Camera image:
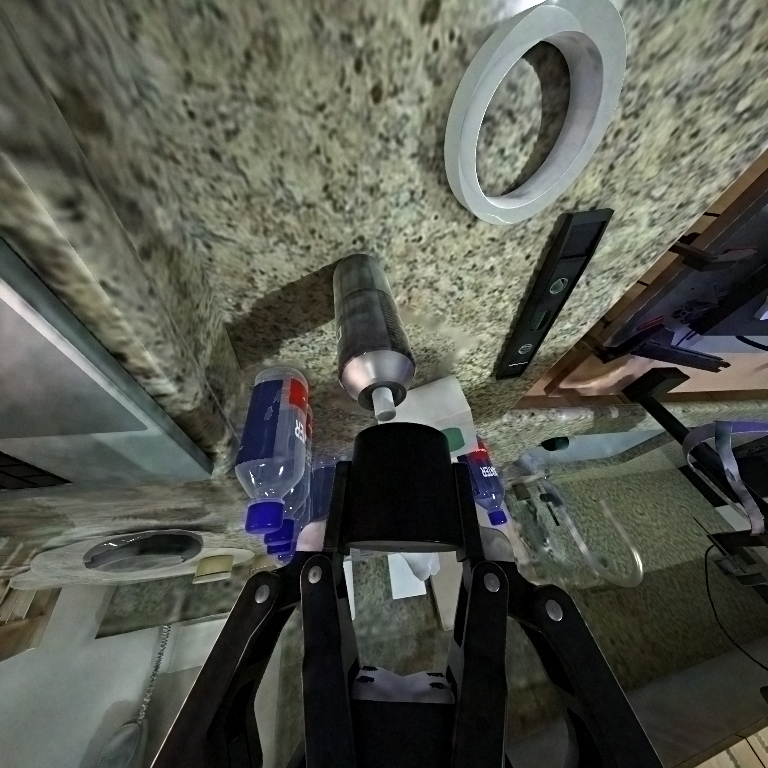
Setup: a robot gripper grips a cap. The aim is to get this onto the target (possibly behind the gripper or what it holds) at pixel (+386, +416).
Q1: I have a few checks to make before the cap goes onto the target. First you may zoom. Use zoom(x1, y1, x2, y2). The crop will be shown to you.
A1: zoom(290, 370, 460, 540)
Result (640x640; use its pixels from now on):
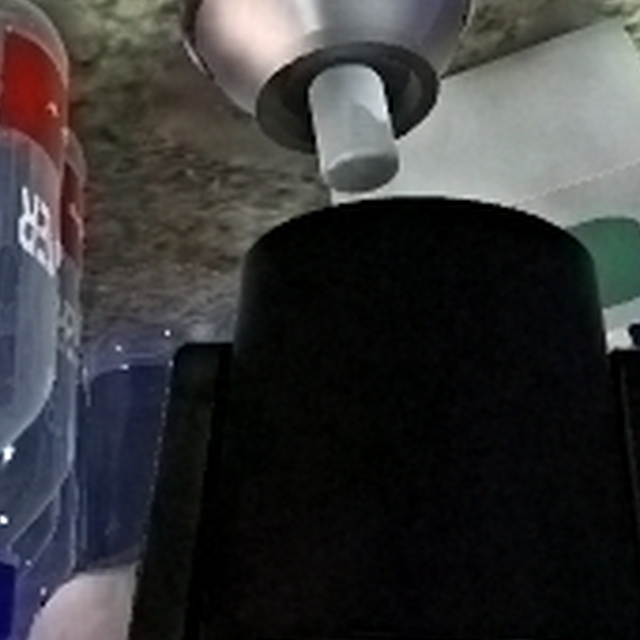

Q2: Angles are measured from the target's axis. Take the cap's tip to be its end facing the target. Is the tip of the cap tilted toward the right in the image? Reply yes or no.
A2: yes

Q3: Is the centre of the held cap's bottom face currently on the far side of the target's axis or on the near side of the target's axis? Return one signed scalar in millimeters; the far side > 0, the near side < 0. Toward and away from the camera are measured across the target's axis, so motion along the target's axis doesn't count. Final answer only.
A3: +6

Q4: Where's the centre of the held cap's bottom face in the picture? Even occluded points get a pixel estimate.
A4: (416, 282)

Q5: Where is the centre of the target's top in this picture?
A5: (362, 176)

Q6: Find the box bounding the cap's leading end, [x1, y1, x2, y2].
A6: [242, 194, 595, 348]

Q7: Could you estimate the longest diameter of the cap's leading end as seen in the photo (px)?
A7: 354 px

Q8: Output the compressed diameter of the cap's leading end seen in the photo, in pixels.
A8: 154 px

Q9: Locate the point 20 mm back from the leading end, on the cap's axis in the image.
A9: (418, 424)

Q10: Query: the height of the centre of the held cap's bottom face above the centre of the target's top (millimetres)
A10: 16 mm

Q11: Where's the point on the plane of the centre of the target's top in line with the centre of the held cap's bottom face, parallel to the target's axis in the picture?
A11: (396, 191)

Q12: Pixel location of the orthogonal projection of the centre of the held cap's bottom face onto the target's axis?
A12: (380, 270)
